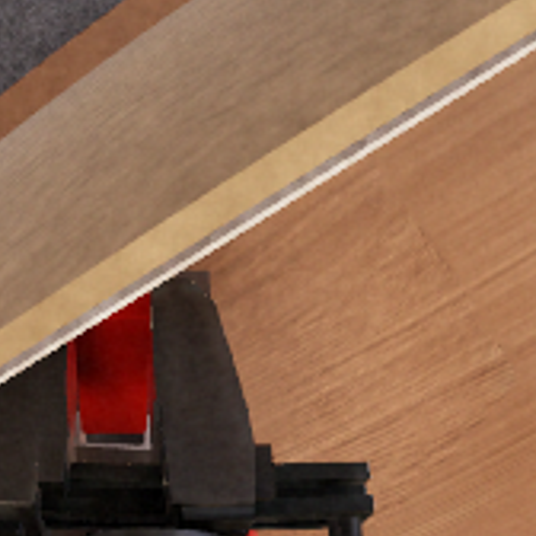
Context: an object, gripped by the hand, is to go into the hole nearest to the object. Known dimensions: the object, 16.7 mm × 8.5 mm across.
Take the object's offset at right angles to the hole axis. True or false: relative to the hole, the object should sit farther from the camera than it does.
True
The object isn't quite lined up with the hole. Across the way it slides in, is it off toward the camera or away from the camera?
toward
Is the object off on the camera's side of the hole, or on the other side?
the camera's side
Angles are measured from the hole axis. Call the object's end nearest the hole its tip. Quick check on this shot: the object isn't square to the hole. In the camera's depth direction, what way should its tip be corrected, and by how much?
Toward the camera, 5°
